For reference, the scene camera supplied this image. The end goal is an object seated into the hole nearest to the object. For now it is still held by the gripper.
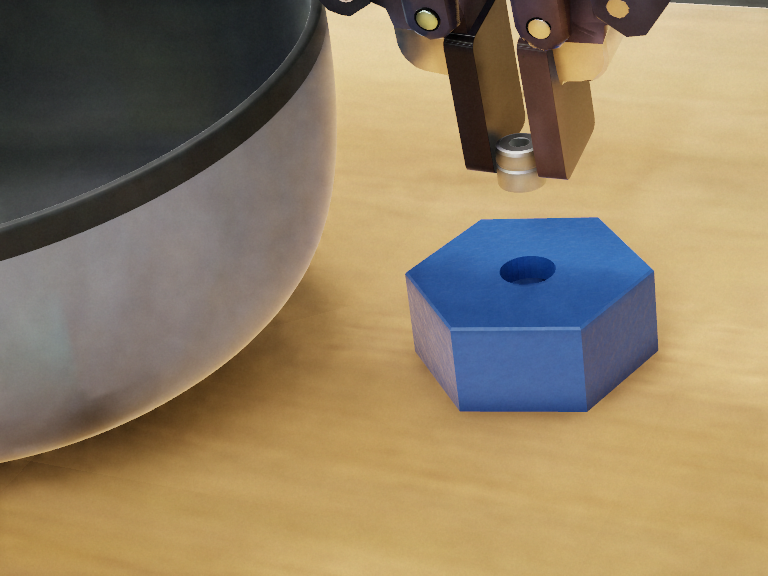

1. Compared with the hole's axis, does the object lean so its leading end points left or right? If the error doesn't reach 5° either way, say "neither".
neither

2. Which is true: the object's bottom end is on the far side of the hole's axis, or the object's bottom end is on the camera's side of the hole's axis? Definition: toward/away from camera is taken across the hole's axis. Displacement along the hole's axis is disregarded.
camera's side

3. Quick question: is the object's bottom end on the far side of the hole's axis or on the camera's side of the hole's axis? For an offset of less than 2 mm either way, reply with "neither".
camera's side

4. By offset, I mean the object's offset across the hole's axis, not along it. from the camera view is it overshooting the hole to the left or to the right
to the right

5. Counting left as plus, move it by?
0.6 mm

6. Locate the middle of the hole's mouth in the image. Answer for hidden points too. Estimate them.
[527, 270]

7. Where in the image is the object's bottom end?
[522, 182]

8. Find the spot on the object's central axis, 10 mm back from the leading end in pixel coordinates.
[519, 142]

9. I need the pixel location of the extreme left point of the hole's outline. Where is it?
[499, 272]

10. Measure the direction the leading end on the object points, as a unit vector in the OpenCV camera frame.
[0.10, 0.86, 0.50]

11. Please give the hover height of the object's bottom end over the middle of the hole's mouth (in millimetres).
25.0 mm

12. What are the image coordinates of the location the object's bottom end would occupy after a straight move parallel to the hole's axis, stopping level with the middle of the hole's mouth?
[531, 276]

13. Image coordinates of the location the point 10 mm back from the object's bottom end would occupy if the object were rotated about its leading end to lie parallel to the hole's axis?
[518, 142]
